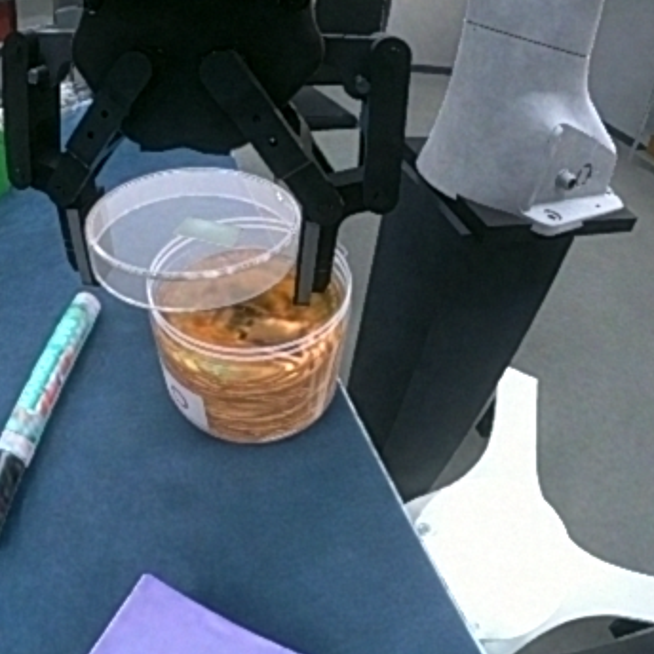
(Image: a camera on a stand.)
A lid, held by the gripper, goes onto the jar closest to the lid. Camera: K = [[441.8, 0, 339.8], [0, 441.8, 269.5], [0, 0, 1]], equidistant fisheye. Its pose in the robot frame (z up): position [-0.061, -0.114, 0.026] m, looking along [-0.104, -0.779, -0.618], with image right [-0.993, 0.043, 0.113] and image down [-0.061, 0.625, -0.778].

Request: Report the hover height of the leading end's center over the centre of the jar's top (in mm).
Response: 7.3
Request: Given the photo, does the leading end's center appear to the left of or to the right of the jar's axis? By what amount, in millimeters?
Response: 20.9 mm left
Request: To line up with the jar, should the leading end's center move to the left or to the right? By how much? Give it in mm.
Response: 20.9 mm right
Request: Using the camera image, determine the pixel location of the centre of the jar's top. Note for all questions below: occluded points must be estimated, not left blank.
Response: (248, 272)
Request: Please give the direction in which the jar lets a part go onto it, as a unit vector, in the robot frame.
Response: [0.00, 0.00, -1.00]
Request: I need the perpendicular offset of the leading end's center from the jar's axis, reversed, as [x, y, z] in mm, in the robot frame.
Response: [-22.8, 7.1, 0.0]
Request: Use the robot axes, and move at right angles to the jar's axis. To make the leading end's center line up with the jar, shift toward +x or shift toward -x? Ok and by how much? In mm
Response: 22.8 mm -x
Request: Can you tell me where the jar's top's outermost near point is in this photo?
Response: (261, 351)
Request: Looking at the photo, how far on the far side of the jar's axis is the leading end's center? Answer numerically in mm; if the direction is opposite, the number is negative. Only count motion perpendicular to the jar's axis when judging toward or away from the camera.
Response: 11.7
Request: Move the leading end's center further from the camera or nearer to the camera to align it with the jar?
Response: nearer
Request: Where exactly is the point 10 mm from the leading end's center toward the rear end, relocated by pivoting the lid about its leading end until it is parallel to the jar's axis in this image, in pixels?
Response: (191, 221)
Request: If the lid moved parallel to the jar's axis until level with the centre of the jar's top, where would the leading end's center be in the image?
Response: (195, 257)
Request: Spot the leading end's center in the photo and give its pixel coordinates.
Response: (193, 242)
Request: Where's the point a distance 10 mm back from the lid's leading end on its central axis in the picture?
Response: (192, 220)
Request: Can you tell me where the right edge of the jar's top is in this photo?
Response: (349, 264)
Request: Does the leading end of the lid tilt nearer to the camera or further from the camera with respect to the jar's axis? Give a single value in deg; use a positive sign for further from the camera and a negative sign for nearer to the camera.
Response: -2
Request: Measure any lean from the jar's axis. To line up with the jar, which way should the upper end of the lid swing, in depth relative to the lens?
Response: Toward the lens
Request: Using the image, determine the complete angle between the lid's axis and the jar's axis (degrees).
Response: 3
